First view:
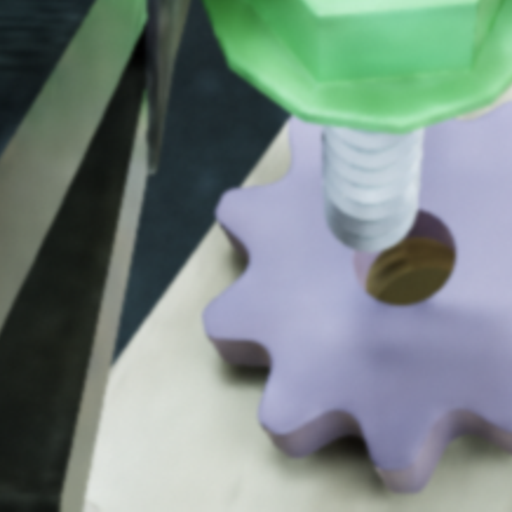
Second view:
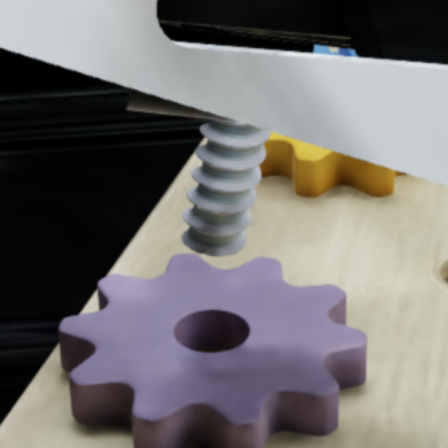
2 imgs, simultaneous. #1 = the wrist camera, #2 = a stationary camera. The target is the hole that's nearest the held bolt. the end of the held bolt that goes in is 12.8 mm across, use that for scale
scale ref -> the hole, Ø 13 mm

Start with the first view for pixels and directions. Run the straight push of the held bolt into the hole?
Not yet. Tilt the held bolt's upper end 11.1 degrees left and 5.0 degrees away from the camera, pivoting on its lower end. Shift the held bolt 1.8 mm right and 3.6 mm away from the camera. Then slide it straight in.
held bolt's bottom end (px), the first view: [370, 211]
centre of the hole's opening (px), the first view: [404, 255]
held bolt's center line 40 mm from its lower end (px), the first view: [376, 24]
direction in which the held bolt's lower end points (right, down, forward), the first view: [0.01, 0.64, 0.77]
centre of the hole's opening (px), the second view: [211, 330]
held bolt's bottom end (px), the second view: [212, 244]
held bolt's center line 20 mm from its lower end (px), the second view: [235, 137]
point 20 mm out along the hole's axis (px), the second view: [209, 231]
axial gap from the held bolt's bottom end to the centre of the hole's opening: 19.9 mm
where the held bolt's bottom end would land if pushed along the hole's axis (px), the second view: [215, 343]
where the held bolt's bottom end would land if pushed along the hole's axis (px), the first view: [400, 284]

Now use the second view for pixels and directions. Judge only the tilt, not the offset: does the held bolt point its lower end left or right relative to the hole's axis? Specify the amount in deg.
left, 11.9 degrees

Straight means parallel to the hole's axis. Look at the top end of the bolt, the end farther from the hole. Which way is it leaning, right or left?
Right
